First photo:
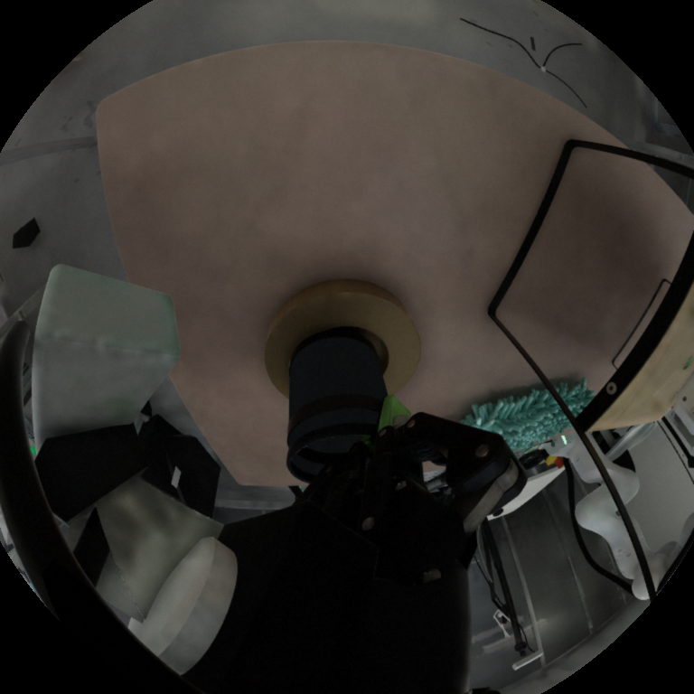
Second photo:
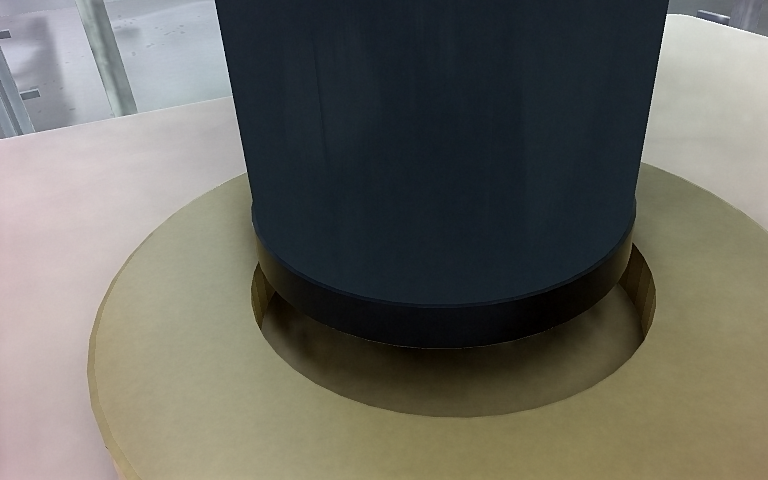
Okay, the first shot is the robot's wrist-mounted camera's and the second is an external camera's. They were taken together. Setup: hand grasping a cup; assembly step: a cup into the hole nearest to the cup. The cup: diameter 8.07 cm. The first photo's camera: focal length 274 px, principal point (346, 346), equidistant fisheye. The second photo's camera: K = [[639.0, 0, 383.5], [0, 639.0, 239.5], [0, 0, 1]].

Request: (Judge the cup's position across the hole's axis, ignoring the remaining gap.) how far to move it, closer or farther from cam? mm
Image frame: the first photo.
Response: farther, 3.7 mm
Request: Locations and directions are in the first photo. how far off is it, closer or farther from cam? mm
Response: closer, 3.7 mm
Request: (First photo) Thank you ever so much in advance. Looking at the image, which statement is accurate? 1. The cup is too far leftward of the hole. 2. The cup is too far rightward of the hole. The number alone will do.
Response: 1
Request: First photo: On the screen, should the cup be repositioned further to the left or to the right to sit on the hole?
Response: It should be repositioned further to the right.
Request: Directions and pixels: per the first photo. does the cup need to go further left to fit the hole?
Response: no
